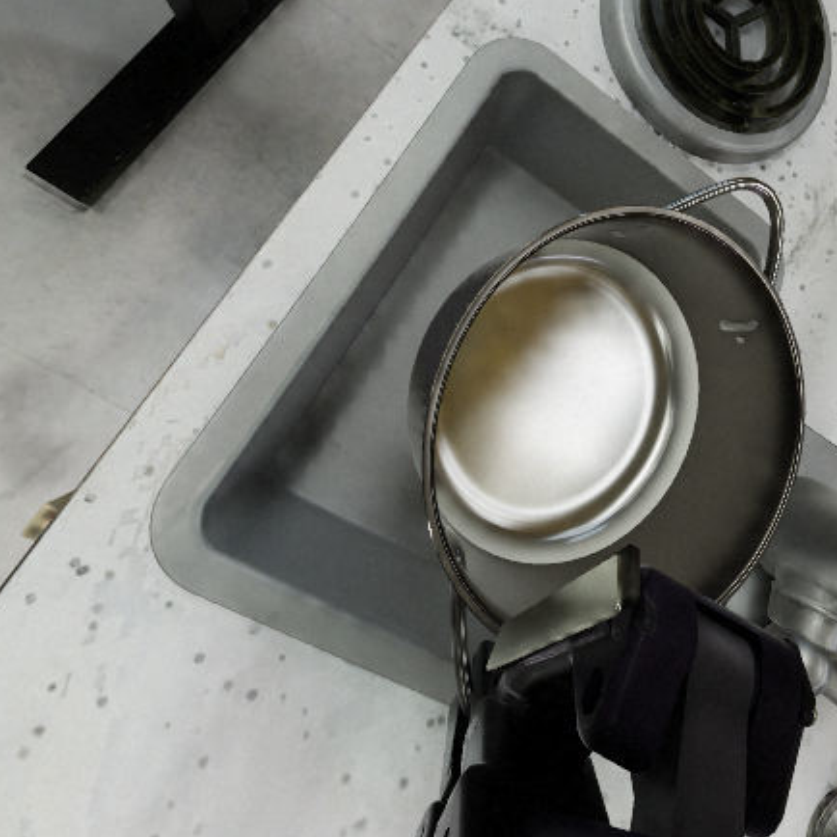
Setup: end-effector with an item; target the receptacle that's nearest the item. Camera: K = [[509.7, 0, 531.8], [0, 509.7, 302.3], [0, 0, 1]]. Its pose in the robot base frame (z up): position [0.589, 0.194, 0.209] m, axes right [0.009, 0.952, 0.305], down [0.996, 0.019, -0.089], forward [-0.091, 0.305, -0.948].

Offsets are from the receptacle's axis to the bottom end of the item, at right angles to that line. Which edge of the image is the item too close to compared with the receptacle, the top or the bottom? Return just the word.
bottom
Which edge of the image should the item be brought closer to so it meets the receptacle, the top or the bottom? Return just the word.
top
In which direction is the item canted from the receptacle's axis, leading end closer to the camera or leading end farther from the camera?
closer
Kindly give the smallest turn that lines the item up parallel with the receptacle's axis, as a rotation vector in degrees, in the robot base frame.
[6, -6, 0]
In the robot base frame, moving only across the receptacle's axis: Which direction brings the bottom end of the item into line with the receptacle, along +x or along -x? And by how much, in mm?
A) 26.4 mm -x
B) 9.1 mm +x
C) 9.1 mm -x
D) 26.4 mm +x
C
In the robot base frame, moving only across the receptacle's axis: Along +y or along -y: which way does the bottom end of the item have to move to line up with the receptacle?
-y
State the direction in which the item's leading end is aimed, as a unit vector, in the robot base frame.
[-0.11, -0.11, -0.99]
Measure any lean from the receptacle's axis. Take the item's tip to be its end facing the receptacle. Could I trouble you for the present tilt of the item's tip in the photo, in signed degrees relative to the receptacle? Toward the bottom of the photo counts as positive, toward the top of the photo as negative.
-5°
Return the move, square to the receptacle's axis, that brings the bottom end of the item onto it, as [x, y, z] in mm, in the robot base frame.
[-9.1, -2.8, 0.0]
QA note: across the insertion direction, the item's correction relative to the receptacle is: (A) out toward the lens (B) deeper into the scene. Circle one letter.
A
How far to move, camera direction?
4.4 mm toward the camera.
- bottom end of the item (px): (553, 393)
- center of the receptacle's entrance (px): (534, 368)
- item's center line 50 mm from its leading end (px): (625, 423)
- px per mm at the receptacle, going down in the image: 2.4
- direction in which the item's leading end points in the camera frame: [-0.40, -0.02, 0.91]
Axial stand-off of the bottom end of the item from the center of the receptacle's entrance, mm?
Unclear from this far: about 0 to 18 mm. A closer look would settle it.
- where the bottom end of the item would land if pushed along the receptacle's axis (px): (541, 390)
